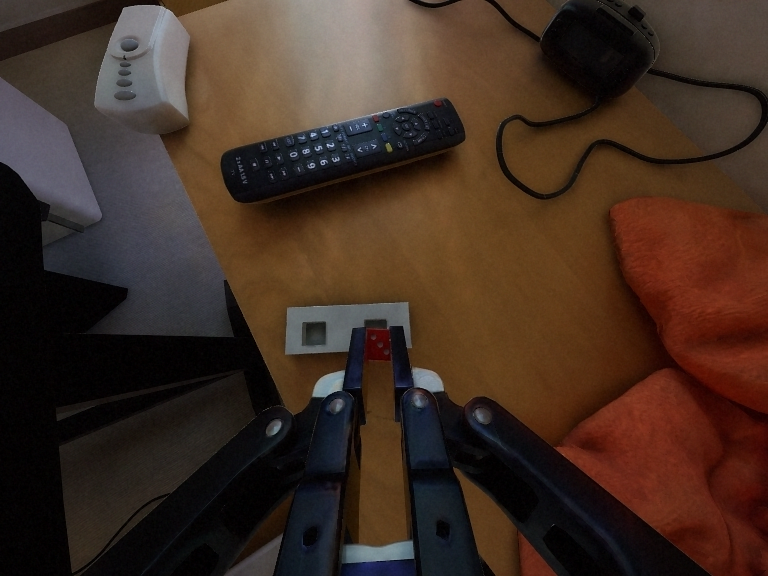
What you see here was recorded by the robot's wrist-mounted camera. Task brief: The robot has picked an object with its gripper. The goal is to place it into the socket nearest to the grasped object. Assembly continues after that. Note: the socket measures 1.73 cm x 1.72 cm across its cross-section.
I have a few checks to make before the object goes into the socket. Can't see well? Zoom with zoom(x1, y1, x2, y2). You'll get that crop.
zoom(340, 290, 440, 390)
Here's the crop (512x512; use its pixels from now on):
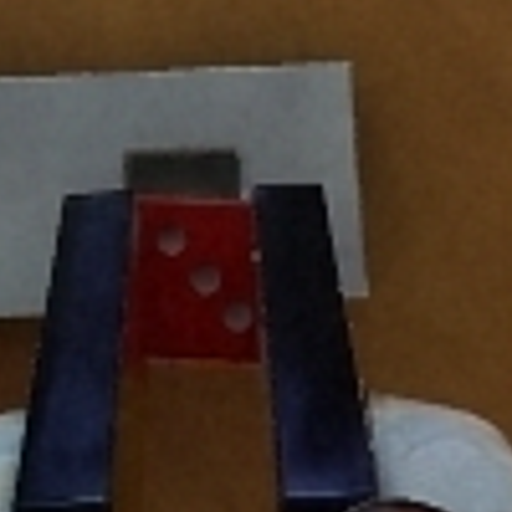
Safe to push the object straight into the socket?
Not yet. Swing the object's top 3° to the right and 9° toward the bottom of the picture, pivoting on its lower end. Roll it 6° anticlockwise, as seen from its top. Shift the object 3.3 mm to the left and 10.5 mm toward the top of the picture. Then slide it straight in.
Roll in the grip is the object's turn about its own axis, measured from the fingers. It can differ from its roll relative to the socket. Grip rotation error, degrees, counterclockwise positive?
-6°
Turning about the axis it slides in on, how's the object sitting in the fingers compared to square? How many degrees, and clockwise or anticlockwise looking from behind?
6 degrees clockwise
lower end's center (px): (210, 293)
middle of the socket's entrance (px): (183, 207)
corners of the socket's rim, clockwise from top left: (121, 149), (240, 143), (246, 266), (124, 272)
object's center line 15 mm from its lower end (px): (204, 276)
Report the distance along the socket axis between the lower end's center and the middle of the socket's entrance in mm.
Hard to tell from nearly end-on: probably 24 to 41 mm. A side view would help.
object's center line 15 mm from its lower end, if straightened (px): (212, 300)
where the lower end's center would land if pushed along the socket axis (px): (206, 282)
